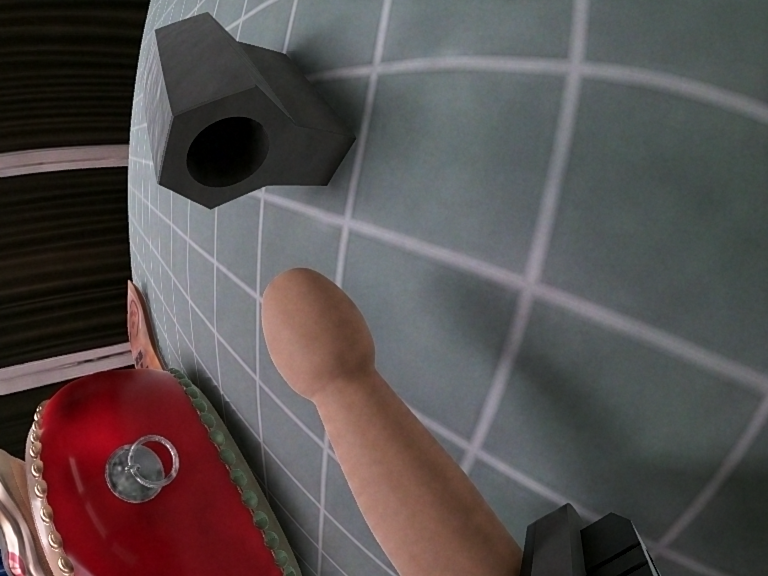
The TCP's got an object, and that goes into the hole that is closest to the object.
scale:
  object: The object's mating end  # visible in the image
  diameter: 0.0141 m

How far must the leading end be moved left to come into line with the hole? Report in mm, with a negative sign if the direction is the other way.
-0.3
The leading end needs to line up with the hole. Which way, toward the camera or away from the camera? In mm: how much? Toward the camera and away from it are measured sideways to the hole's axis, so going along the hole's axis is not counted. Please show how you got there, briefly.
Leading end at (285, 278), hole at (228, 154)
Gap along the axis ≈ 33.8 mm
Pushed straight in, it lands at (223, 146)
Its miss has a component of 9.0 px toward the camera
Scale that way ≈ 3.64 px/mm
Offset = 9.0 / 3.64 = 2.5 mm
Answer: 2.5 mm away
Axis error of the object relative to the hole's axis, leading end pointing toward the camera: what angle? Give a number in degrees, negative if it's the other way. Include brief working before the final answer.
If it were straight, the object would be seen about 62° from end-on
It's seen about 61° from end-on
Its tail end leans 62 - 61 = 1° toward the camera, so its leading end points away from the camera
Answer: -1
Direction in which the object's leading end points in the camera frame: [-0.52, -0.78, 0.33]
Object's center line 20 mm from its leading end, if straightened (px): (350, 398)
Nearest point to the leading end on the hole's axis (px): (290, 284)
